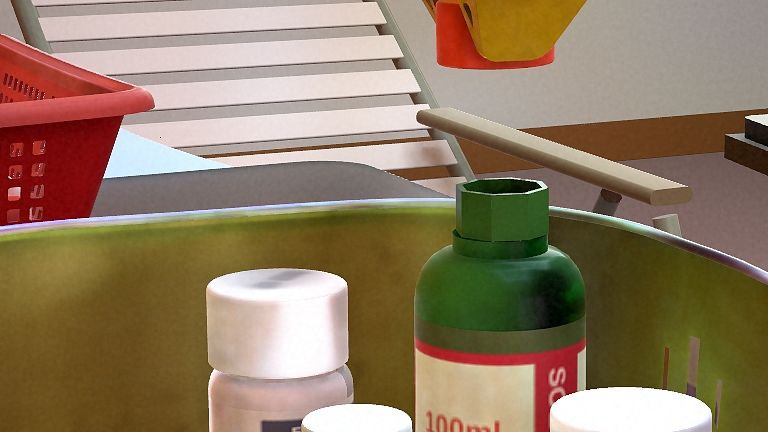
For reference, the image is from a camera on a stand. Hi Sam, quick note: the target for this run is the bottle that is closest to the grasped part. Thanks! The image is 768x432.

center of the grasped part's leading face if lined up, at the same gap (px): [502, 62]
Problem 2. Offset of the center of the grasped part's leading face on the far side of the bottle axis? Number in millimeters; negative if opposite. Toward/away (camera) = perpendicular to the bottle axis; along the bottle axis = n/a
0
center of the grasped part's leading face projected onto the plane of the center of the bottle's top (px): [495, 186]
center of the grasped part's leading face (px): [495, 62]
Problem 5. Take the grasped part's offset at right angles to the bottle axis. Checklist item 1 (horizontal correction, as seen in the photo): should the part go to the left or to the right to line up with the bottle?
Right
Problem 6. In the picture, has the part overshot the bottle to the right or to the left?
It has overshot to the left.
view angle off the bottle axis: 79 degrees
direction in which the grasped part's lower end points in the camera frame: [0.02, 0.98, 0.19]
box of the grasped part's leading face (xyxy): [436, 55, 554, 70]
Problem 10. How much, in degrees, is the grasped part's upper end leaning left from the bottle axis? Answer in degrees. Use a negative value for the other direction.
1
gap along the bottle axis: 29 mm
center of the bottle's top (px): [502, 185]
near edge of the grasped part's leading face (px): [495, 69]
